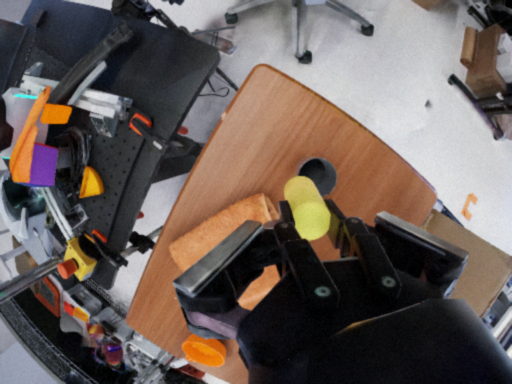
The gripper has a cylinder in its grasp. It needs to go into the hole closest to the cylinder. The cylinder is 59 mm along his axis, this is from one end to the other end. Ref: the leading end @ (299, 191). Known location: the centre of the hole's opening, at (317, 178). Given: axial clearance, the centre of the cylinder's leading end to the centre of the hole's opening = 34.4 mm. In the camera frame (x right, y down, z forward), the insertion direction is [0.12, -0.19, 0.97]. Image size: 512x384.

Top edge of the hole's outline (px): (318, 158)
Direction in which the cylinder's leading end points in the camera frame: [0.05, -0.37, 0.93]
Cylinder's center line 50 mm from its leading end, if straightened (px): (305, 204)
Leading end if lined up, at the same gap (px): (323, 182)
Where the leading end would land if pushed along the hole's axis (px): (297, 185)
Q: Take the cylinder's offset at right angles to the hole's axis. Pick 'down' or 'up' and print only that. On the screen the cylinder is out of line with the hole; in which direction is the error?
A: down
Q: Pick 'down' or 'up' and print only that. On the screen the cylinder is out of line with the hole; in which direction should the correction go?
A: up
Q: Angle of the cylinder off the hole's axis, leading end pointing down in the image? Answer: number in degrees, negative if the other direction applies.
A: -10
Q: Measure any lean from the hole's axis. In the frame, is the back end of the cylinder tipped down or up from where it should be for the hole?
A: down
